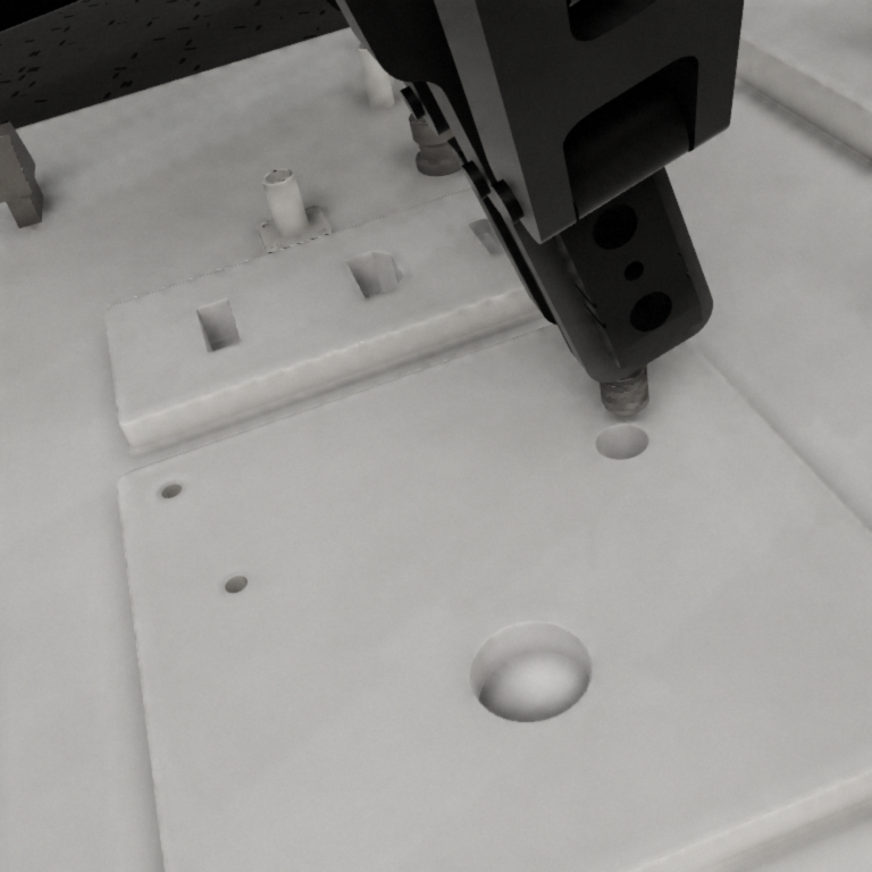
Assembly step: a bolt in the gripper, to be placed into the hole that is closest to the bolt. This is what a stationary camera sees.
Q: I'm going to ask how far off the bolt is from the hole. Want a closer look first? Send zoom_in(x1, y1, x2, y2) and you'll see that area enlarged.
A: zoom_in(570, 350, 710, 490)
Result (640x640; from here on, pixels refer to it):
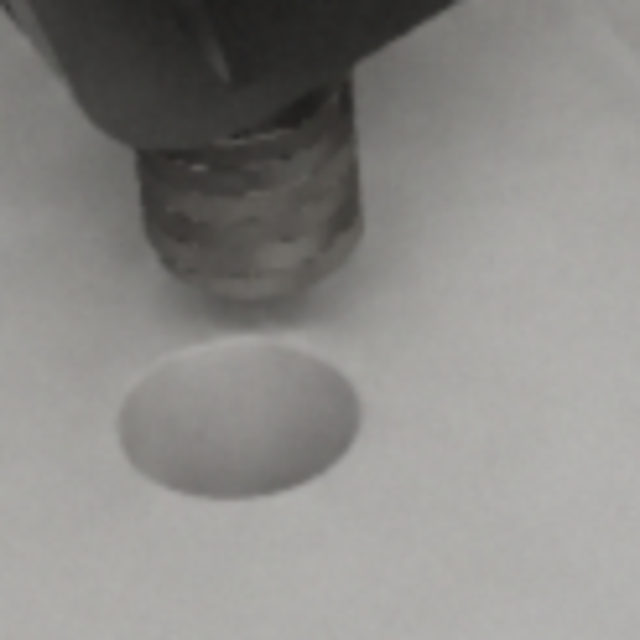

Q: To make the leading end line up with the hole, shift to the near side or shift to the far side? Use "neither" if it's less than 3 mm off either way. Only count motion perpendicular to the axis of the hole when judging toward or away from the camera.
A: near side

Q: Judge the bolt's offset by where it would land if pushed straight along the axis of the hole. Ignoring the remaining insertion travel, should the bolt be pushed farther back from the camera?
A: No.

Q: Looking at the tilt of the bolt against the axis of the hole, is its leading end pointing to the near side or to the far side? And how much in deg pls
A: 0°

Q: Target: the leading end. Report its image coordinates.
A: [253, 228]

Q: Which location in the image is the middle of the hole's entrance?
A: [237, 415]

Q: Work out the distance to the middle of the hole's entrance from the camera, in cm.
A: 18.9 cm

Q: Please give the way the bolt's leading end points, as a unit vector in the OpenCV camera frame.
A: [0.18, 0.75, 0.64]

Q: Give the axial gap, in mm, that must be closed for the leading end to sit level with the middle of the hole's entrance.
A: 4.4 mm

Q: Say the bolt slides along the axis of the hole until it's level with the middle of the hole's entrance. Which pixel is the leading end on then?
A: [262, 315]
